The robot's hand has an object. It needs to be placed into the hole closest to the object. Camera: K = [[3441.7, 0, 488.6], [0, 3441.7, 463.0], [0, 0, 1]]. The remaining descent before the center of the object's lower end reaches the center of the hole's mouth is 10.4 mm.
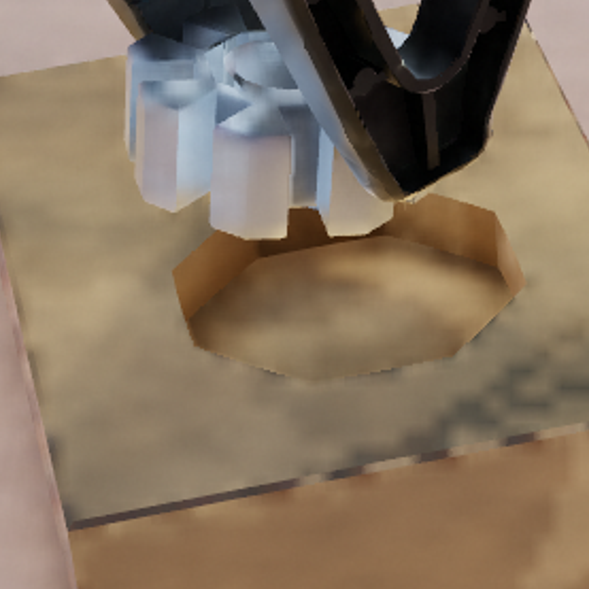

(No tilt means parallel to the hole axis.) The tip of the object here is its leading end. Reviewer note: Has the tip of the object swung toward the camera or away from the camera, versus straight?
The tip has swung 4° toward the camera.
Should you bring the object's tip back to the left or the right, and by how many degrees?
The right, 9°
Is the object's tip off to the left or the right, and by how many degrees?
The left, 9°
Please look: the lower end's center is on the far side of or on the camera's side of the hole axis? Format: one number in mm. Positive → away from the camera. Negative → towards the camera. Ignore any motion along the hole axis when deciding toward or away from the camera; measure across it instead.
6
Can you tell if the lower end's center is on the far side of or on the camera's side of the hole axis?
Far side
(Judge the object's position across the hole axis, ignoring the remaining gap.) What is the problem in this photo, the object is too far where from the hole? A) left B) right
A
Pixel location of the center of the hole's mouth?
x=347, y=277
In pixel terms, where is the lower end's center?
x=279, y=169
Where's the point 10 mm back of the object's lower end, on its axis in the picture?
x=283, y=82
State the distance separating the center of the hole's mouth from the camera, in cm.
36.0 cm
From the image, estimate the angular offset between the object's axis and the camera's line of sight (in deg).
63
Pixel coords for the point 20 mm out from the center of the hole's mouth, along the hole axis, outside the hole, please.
x=329, y=112
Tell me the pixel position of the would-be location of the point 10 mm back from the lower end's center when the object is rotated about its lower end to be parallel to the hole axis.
x=269, y=86
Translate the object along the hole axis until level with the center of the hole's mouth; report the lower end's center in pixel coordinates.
x=289, y=253
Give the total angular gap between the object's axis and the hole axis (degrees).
10
